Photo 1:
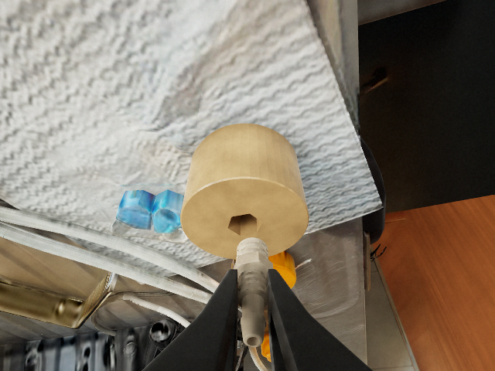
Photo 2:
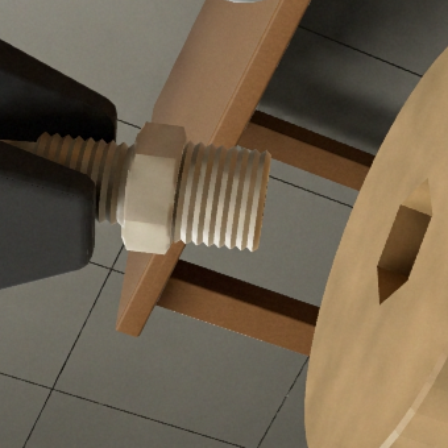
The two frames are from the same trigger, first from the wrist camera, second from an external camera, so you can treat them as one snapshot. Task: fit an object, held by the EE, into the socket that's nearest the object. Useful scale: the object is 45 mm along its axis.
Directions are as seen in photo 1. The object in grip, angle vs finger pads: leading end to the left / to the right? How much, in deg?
0°

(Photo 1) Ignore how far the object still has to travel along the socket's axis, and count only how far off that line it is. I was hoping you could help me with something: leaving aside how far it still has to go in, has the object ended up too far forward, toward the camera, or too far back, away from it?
forward

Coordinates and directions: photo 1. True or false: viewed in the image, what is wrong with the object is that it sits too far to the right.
True

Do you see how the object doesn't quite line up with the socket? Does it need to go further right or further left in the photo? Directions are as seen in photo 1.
It needs to go further left.

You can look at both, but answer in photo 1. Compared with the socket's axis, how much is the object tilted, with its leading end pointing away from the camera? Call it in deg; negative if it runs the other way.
18

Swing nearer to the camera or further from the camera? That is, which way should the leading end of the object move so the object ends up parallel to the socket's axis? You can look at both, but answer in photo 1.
nearer

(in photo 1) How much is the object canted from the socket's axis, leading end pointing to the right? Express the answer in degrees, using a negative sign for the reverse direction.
1

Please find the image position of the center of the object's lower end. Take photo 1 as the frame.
[252, 249]

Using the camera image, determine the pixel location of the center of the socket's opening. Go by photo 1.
[244, 225]

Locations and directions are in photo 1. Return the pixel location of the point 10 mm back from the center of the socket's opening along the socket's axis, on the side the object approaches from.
[244, 241]

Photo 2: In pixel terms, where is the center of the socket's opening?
[403, 241]

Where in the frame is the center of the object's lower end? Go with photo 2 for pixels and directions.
[264, 201]

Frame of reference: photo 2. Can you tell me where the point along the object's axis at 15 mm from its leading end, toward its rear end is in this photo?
[147, 187]

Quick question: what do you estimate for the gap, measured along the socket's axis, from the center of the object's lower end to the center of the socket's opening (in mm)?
17.8

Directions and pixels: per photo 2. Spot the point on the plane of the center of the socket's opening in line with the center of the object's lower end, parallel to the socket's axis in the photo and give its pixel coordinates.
[387, 246]

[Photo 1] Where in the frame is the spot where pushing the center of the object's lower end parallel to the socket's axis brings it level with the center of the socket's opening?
[251, 218]

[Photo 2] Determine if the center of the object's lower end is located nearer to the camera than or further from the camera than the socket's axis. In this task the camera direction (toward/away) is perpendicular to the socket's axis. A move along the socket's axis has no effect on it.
further

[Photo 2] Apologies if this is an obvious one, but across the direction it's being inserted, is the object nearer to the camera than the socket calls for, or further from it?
further
